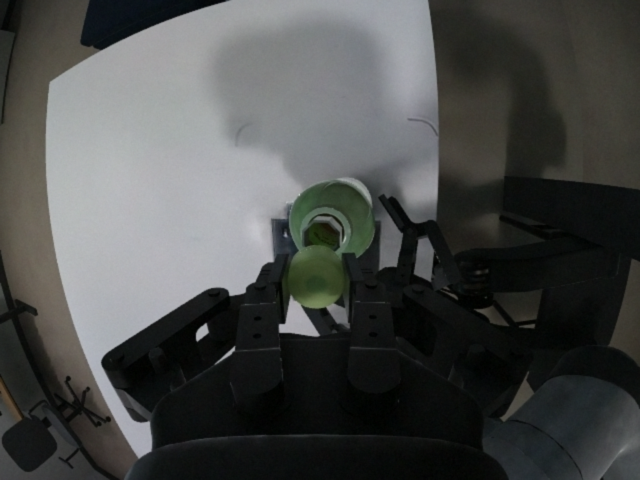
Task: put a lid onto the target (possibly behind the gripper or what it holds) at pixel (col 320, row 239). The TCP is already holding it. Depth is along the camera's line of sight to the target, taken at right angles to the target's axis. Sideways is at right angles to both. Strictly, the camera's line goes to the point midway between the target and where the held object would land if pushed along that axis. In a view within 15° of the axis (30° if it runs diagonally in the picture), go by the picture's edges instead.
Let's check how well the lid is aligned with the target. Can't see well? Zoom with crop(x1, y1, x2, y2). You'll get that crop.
crop(240, 220, 390, 370)
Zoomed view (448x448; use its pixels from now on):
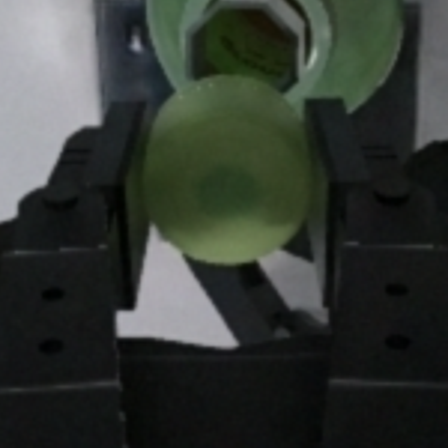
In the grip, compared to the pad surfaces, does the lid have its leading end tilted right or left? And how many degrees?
0°
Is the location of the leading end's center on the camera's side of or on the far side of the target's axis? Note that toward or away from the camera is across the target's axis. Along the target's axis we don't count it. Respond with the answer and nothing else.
far side
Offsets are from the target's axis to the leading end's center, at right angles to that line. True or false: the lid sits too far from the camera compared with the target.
True
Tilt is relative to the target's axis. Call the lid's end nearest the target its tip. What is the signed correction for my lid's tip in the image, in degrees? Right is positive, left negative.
10°
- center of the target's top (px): (241, 57)
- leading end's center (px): (227, 150)
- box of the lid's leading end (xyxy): [148, 75, 306, 220]
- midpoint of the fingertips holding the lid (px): (228, 162)
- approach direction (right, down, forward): [0.16, -0.23, 0.96]
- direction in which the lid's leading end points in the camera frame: [-0.01, -0.29, 0.96]
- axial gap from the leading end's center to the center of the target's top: 14.1 mm
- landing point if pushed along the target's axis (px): (240, 127)
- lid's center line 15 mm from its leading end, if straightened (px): (212, 179)
